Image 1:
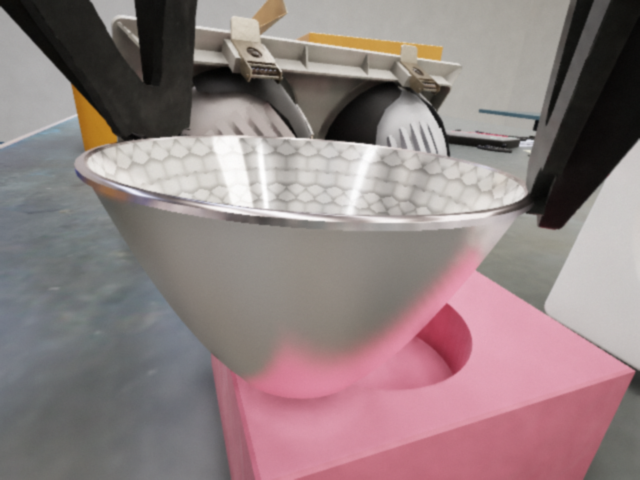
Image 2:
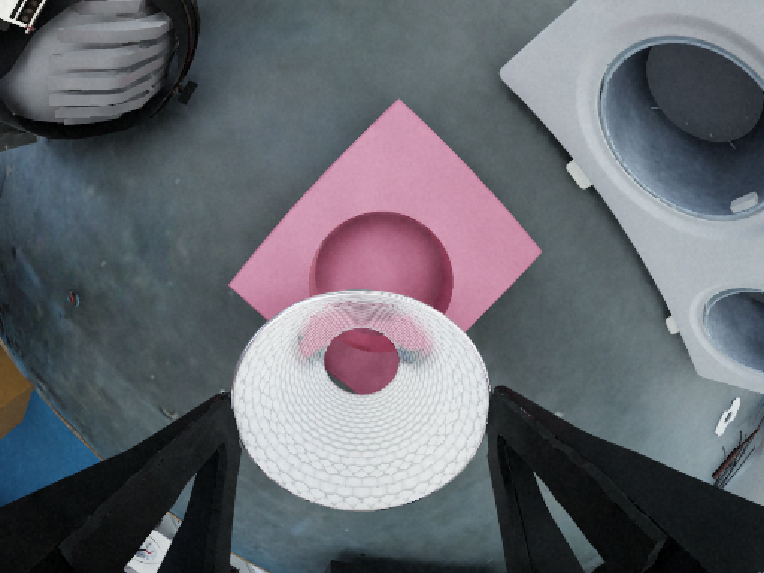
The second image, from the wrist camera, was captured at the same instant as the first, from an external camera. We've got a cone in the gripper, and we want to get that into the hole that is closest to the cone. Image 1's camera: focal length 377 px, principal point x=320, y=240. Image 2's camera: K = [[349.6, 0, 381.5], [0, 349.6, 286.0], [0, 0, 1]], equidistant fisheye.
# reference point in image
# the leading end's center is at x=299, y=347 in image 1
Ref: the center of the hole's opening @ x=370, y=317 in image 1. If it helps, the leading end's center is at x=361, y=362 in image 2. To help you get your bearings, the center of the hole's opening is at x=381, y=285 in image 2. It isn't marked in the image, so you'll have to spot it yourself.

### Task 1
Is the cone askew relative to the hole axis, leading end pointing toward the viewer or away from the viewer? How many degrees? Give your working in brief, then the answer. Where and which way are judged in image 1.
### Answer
If it were straight, the cone would be seen about 52° from end-on
It's seen about 54° from end-on
Its back end leans 54 - 52 = 2° away from the viewer, so its leading end points toward the viewer
So: 2° toward
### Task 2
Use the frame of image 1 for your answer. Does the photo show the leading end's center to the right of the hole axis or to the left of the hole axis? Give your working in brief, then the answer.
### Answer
Leading end at x=299, y=347, hole at x=370, y=317
Gap along the axis ≈ 5.8 mm
Pushed straight in, it lands at x=298, y=368
Its miss has a component of 66.1 px to the left
Scale that way ≈ 3.98 px/mm
Offset = 66.1 / 3.98 = 16.6 mm
So: left
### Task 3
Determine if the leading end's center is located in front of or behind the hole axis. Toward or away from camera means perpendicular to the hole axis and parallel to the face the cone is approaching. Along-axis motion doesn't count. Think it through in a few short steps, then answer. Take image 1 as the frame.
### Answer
Image 1: leading end at x=299, y=347, hole at x=370, y=317
Image 2: leading end at x=361, y=362, hole at x=381, y=285
Let g be the gap along the axis, d the offset away from image 1's camera, and s the offset to the right in image 1
s ≈ -16.6 mm
In image 1 it looks -9.0 mm out along the axis: 0.84 g + 0.54 d + 0.05 s = -9.0
In image 2 it looks 26.0 mm out along the axis: 0.24 g - 0.97 d - 0.08 s = 26.0
Solving: g = 5.7 mm, d = -24.0 mm
So: in front
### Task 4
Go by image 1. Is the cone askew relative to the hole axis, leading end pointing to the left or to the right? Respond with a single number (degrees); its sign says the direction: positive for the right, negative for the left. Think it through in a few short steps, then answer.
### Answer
Leading end at x=299, y=347
30 mm back along its center line: x=308, y=216
If it were straight, that would be at x=306, y=218
The difference has a component of 0.3 px to the right
At about 5.24 px/mm, that's 0.3 / 5.24 = 0.1 mm
Its back end leans asin(0.1 / 30) = 0° that way
So: 0
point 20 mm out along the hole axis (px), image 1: x=380, y=252
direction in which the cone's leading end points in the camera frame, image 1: [-0.07, 0.94, 0.35]
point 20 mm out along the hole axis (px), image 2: x=385, y=299
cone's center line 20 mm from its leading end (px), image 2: x=361, y=387
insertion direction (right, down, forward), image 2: [-0.06, -0.23, 0.97]
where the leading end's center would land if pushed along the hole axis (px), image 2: x=361, y=355
